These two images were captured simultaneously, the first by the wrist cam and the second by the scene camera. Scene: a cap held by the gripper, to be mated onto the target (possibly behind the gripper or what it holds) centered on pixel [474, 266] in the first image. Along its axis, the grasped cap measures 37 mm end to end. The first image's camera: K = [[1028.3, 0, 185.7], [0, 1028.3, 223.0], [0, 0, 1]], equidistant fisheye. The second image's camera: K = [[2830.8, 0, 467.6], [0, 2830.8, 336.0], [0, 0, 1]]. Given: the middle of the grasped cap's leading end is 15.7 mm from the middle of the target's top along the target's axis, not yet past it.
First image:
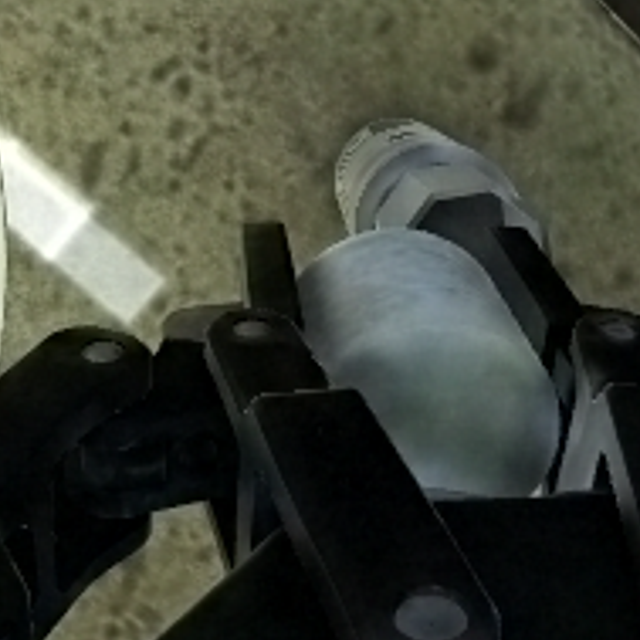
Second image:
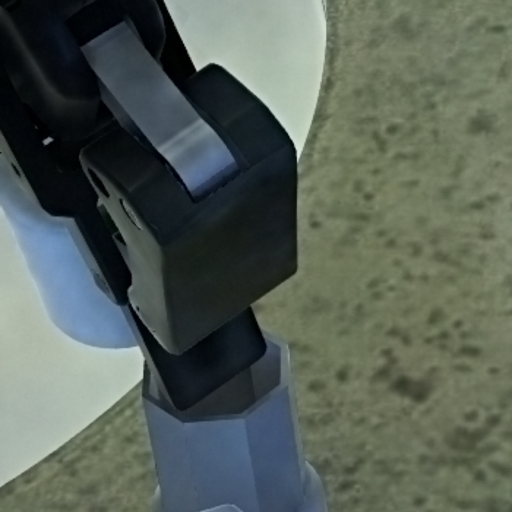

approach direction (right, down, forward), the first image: [0.09, -0.17, 0.98]
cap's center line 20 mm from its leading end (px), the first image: (410, 385)
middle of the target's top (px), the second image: (215, 370)
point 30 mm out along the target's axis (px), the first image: (511, 309)
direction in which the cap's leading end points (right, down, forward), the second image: [0.16, 0.62, 0.77]
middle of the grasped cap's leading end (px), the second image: (131, 281)
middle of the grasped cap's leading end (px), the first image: (389, 325)

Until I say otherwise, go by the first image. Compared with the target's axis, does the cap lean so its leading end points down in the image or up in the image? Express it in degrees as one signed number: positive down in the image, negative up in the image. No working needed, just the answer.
-10

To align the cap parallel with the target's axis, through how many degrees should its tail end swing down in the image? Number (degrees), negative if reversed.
-10

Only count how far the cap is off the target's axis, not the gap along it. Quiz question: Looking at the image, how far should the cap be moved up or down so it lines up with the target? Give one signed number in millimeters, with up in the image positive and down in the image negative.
+6 mm
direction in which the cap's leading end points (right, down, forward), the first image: [0.03, -0.33, 0.94]
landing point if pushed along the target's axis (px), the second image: (142, 341)

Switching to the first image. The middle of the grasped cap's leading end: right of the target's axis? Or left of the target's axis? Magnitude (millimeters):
16 mm left

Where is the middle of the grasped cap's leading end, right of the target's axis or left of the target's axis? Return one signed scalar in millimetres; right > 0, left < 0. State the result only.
-16
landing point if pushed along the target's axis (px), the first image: (380, 301)

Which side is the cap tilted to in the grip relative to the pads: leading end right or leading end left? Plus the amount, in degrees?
1 deg right

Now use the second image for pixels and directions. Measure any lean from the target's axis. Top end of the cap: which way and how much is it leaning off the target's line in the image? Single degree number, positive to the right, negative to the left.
-7°
